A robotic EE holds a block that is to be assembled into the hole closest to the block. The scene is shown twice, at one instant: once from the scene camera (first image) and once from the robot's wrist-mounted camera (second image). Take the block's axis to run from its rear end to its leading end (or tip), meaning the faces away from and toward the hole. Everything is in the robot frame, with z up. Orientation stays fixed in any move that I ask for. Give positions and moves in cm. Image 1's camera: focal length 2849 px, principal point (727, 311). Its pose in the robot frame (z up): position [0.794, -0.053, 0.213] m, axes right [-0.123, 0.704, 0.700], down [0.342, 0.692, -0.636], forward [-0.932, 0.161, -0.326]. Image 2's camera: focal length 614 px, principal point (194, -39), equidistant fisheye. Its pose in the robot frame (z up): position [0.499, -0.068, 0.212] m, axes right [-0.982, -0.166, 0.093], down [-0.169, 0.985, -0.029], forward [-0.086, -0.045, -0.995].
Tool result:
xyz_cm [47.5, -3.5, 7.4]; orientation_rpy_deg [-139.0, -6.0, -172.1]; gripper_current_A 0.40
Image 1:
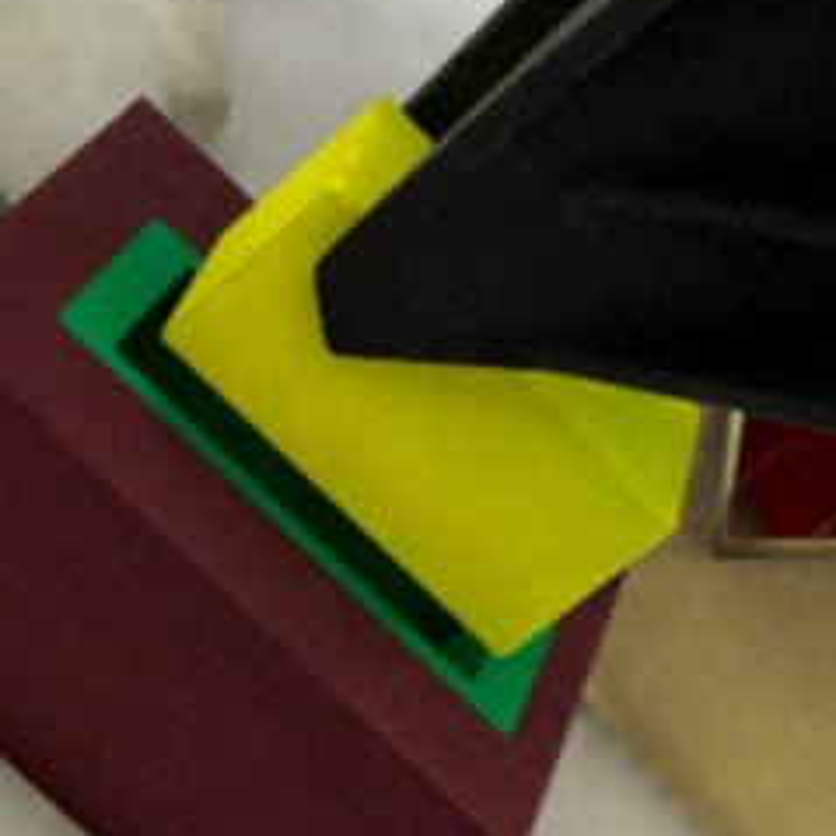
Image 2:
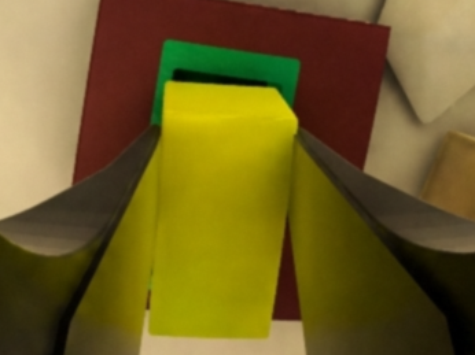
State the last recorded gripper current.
0.40 A

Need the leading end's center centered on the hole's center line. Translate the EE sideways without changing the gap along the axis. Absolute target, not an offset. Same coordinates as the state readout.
[47.5, -3.6, 7.4]
